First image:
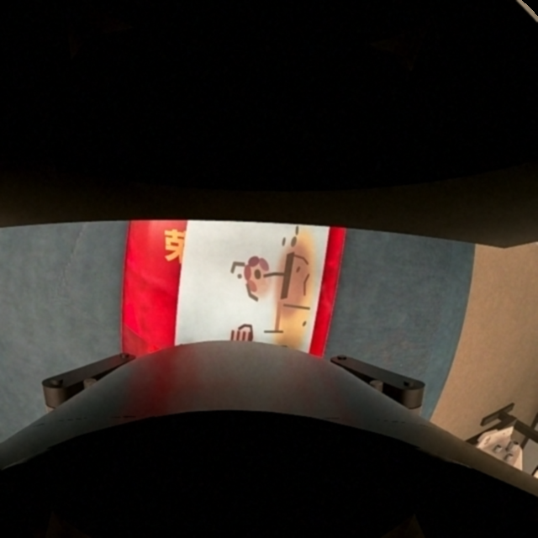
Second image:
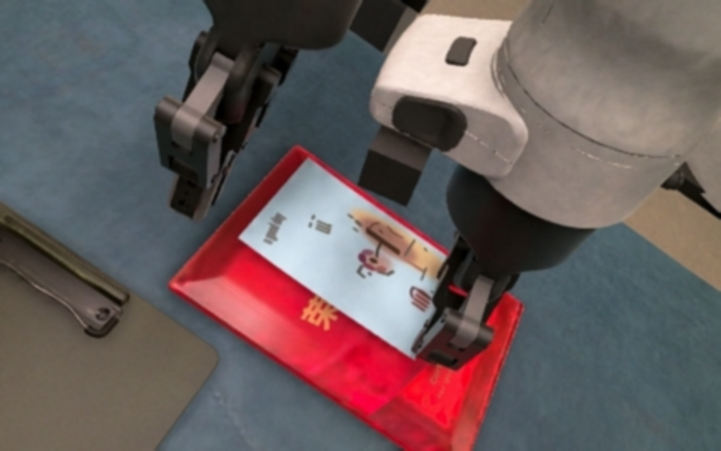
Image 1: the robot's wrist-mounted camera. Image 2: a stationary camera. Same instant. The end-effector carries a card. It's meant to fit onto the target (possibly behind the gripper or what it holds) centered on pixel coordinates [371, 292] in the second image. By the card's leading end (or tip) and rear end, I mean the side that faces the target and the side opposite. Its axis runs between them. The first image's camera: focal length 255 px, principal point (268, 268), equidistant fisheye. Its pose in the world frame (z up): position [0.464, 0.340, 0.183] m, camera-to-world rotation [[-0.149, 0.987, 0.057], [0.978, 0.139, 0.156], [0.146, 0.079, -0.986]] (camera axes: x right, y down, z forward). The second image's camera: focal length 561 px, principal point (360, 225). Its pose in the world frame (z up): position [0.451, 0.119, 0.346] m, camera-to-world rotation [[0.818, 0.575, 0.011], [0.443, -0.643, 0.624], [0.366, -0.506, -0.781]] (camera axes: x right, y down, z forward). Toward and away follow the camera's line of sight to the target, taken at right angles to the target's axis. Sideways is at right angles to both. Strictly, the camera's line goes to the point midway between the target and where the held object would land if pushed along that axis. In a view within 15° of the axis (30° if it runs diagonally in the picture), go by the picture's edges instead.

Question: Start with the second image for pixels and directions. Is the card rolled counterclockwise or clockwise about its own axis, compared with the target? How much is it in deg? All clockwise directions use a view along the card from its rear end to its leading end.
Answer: 0 deg
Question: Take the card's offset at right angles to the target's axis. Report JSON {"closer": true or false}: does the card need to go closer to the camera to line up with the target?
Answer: {"closer": true}
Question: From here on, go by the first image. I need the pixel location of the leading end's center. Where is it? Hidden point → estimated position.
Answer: (252, 280)
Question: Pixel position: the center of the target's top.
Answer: (229, 286)
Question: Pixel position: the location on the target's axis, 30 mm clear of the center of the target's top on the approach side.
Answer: (228, 294)
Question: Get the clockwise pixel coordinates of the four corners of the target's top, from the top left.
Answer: (164, 139), (334, 168), (293, 410), (138, 393)
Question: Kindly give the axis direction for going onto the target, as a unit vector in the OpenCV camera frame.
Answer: [-0.15, -0.08, 0.99]
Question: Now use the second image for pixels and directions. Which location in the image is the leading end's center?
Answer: (376, 267)
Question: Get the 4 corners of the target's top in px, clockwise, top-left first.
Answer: (305, 164), (505, 304), (450, 447), (207, 276)
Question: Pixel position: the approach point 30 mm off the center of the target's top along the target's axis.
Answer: (388, 273)
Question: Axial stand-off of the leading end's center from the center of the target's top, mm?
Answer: 8.7 mm
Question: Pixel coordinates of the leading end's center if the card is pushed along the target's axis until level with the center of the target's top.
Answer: (371, 272)
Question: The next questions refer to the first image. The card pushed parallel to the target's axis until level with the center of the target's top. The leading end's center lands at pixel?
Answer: (251, 279)
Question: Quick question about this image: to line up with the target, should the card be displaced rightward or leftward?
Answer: It should be displaced leftward.
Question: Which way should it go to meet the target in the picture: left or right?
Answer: Left
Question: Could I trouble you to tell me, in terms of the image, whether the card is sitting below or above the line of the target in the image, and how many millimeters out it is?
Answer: Above, 4.6 mm
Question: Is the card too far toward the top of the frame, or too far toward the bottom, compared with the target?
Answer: Too far toward the top
